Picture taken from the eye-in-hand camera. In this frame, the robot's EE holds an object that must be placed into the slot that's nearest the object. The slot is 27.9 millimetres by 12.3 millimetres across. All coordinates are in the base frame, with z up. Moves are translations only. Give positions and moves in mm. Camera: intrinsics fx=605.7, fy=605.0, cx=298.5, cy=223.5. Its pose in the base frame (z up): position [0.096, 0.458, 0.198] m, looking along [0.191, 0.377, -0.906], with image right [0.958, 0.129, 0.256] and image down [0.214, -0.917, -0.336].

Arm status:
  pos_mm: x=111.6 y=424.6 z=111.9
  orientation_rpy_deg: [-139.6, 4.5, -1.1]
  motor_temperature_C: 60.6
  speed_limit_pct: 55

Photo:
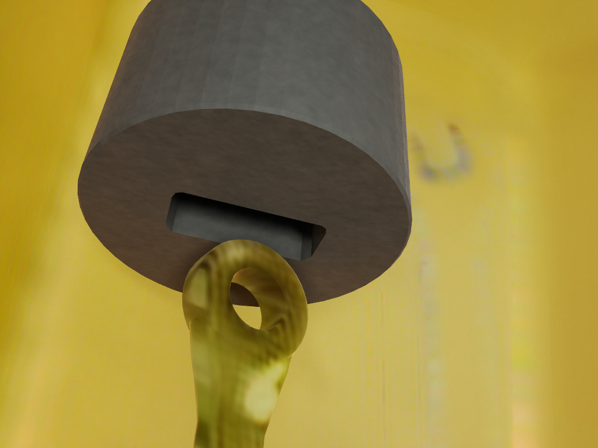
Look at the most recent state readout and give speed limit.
55%
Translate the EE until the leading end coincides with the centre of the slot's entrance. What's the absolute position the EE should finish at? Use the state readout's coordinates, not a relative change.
x=108.9 y=426.8 z=115.9
